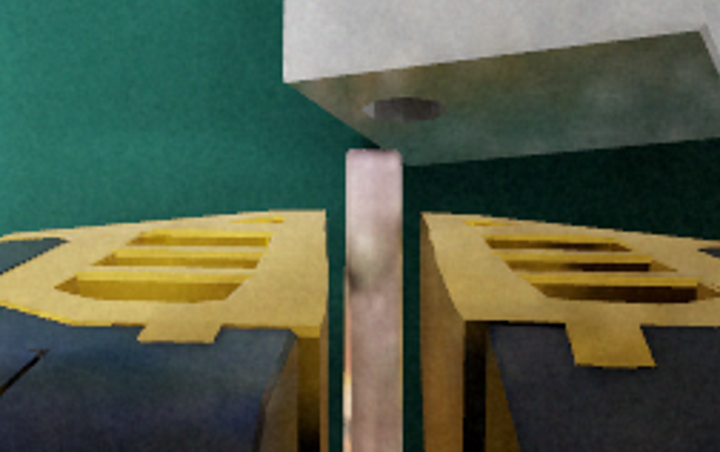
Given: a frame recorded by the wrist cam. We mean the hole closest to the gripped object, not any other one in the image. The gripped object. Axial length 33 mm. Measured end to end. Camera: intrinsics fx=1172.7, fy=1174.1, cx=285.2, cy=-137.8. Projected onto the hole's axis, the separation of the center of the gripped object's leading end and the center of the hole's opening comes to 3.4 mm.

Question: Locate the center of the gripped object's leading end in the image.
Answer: (373, 150)
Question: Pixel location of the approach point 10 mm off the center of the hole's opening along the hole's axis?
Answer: (407, 211)
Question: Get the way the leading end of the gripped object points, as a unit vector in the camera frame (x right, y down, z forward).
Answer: [0.02, -0.97, 0.23]
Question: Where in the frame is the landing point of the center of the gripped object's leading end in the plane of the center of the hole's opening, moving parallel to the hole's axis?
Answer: (373, 117)
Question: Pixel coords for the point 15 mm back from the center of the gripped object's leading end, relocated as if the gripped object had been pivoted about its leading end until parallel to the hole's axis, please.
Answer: (375, 306)
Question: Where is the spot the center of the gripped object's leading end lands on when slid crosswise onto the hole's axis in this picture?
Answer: (406, 143)
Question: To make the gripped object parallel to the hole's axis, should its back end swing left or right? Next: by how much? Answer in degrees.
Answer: 1.1° right
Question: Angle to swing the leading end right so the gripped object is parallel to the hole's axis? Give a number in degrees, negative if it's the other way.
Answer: -1.1
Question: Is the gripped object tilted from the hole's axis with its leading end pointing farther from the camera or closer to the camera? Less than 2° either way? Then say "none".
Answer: Closer
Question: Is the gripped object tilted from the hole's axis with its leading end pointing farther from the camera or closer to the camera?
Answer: Closer
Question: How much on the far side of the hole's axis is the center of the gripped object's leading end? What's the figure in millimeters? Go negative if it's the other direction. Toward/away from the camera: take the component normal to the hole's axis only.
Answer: +2.4
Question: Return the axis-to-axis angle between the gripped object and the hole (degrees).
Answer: 14.8
